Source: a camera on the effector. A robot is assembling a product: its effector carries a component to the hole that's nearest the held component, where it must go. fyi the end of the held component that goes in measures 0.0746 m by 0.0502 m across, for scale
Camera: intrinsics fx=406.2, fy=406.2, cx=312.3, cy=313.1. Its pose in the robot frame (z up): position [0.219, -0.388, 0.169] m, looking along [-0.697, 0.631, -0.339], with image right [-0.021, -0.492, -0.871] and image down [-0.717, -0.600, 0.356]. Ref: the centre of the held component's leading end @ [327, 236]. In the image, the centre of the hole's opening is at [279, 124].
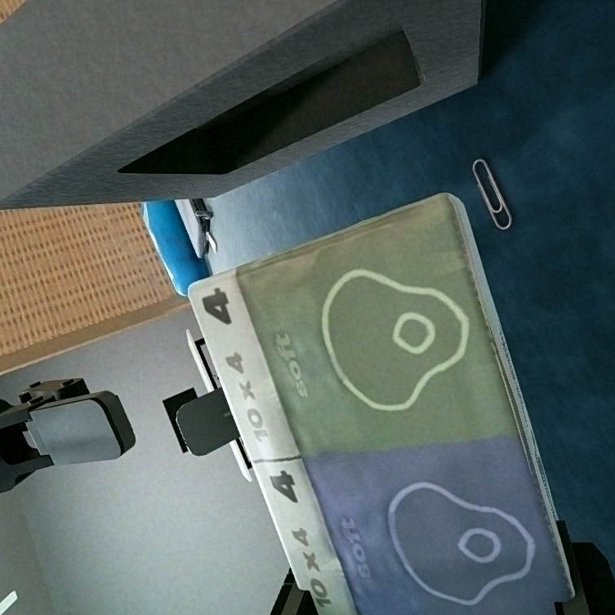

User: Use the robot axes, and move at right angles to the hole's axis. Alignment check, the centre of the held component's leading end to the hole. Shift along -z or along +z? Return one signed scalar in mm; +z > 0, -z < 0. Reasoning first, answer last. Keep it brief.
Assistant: Move right ≈ -3.3 mm, along [0.25, -0.33, -0.91]
Move to the far side ≈ 0.2 mm, along [-0.55, 0.73, -0.42]
z: -3.3 × -0.91 + 0.2 × -0.42 = 2.9 mm
Answer: 2.9
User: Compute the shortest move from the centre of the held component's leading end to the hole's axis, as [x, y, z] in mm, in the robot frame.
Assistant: [-0.9, 1.2, 2.9]
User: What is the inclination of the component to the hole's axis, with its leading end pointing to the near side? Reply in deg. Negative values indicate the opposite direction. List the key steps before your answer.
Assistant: If it were straight, the component would be seen about 91° from end-on
It's seen about 87° from end-on
Its tail end leans 91 - 87 = 4° to the near side, so its leading end points to the far side
Answer: -4
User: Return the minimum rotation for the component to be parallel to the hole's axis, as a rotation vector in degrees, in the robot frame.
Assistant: [0, -1, -3]
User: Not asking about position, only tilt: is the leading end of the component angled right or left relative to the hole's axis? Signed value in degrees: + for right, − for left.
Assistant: -1
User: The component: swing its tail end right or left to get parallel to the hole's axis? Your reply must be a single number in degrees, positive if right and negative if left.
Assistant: -1
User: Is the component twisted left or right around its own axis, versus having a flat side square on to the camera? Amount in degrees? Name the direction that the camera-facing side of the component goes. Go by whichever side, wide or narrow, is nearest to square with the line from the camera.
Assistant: Left, 20 degrees
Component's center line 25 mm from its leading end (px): [353, 316]
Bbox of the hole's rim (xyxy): [110, 18, 427, 175]
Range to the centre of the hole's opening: 12.6 cm
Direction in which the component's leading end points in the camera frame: [-0.32, -0.94, -0.12]
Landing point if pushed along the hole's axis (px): [290, 120]
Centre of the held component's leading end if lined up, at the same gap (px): [316, 240]
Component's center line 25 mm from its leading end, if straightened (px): [352, 316]
